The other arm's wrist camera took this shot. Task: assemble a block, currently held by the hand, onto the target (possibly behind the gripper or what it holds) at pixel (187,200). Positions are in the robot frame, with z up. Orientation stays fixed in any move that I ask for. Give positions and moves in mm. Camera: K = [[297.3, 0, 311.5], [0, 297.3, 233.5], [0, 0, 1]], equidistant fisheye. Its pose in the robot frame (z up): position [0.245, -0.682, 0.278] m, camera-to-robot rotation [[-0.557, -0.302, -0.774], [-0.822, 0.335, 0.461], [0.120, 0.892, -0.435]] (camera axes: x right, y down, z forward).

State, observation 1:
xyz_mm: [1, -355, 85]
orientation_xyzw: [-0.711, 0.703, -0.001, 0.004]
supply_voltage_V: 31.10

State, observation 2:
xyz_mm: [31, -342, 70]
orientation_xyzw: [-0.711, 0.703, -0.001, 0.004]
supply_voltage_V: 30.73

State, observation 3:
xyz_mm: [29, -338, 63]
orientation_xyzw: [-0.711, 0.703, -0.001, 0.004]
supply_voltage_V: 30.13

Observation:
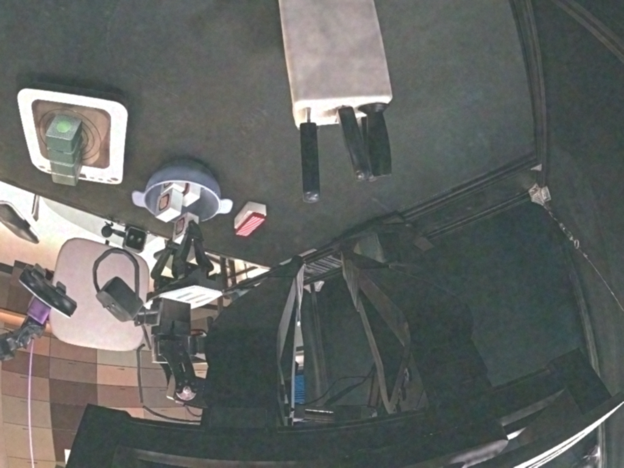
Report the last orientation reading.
[-0.711, 0.703, -0.001, 0.004]

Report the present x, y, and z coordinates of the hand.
[29, -338, 63]

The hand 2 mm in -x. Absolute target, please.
[27, -338, 63]

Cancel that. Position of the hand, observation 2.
[31, -342, 70]
